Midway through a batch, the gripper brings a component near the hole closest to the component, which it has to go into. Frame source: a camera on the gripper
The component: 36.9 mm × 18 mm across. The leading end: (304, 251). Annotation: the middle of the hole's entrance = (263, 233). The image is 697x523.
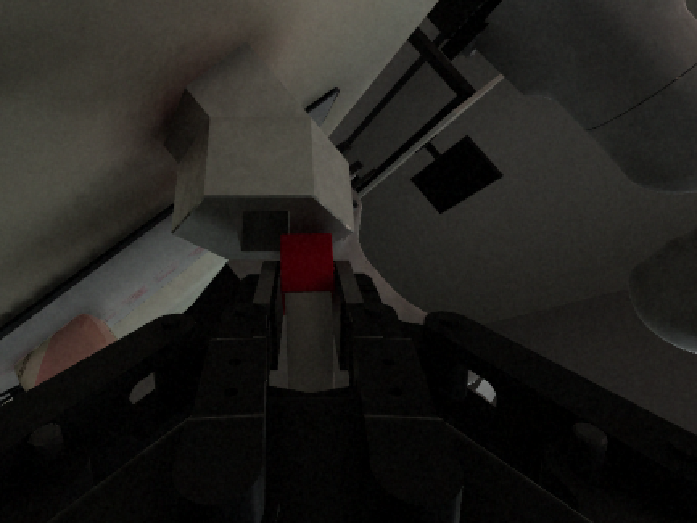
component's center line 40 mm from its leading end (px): (308, 360)
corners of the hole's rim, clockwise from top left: (231, 211), (290, 210), (288, 251), (241, 251)
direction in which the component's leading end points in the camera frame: [-0.02, -0.90, 0.43]
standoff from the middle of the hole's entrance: 2.9 mm
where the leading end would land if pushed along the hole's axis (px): (304, 244)
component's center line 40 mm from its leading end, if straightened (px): (308, 360)
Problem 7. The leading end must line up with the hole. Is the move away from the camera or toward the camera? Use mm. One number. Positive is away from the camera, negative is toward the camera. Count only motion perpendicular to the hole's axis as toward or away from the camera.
-11.8
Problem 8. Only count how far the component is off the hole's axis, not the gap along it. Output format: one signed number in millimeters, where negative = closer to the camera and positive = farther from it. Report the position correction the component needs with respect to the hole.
-11.8
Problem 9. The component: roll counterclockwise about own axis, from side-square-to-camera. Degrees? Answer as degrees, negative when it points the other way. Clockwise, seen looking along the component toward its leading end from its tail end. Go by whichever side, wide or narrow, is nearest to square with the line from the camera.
-2
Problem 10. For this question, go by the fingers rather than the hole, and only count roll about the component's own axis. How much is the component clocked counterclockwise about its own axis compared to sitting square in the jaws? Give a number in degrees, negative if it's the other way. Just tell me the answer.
-1
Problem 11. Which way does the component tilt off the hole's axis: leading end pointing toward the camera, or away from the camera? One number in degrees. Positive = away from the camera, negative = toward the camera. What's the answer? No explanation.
1
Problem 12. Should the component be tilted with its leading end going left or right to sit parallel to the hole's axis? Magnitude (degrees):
0°
